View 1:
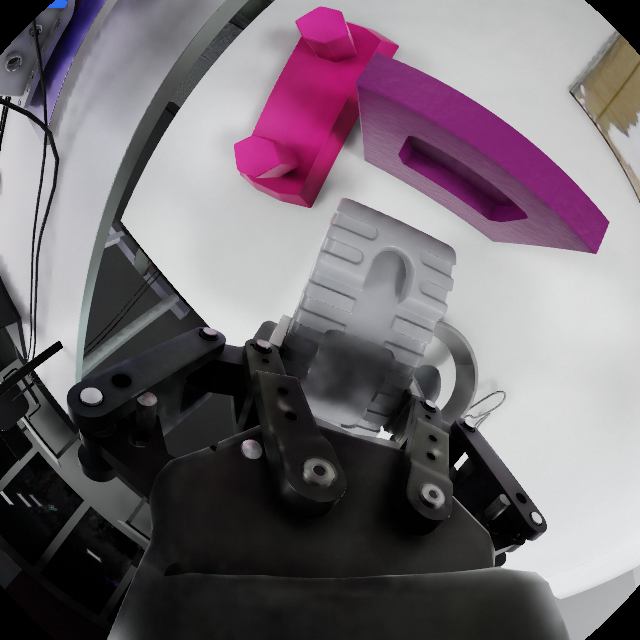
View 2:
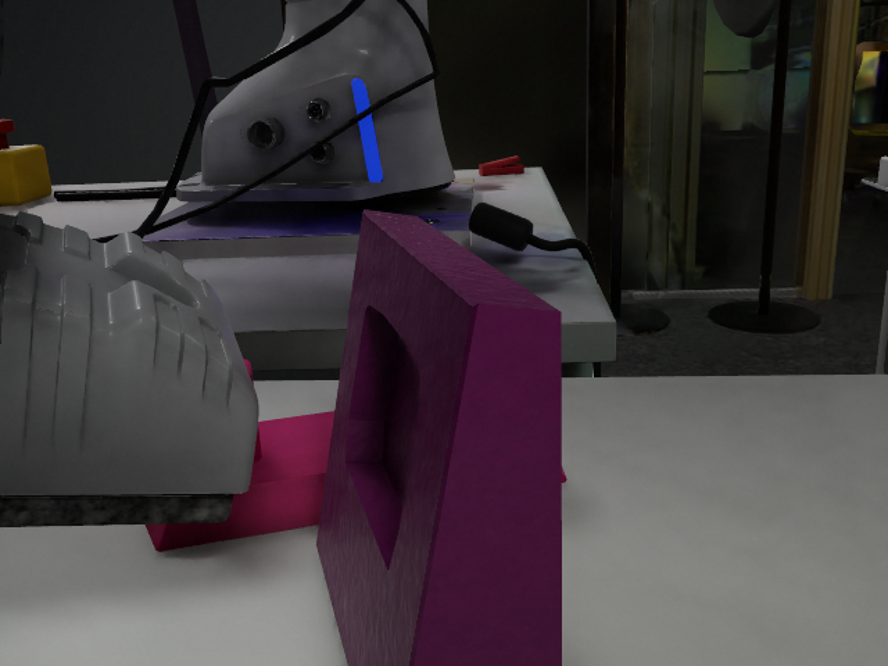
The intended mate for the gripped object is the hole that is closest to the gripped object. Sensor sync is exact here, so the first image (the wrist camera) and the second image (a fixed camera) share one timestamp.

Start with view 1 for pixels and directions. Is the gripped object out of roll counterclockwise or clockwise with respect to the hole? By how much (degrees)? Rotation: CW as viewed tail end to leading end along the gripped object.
7° clockwise
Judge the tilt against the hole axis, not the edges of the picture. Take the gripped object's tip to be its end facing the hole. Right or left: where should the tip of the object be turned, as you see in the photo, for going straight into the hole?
right
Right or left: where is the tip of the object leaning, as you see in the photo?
left
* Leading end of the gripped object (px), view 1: (398, 221)
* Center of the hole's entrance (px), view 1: (459, 183)
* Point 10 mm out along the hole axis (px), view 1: (450, 200)
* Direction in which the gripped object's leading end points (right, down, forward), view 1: [0.37, -0.88, -0.31]
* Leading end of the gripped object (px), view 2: (237, 388)
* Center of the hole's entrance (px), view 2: (377, 419)
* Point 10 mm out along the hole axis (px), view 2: (336, 417)
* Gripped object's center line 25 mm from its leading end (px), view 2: (131, 384)
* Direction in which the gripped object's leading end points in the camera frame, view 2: [0.91, 0.07, 0.41]
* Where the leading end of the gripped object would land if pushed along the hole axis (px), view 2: (365, 396)
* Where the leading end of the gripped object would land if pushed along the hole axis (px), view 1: (430, 164)
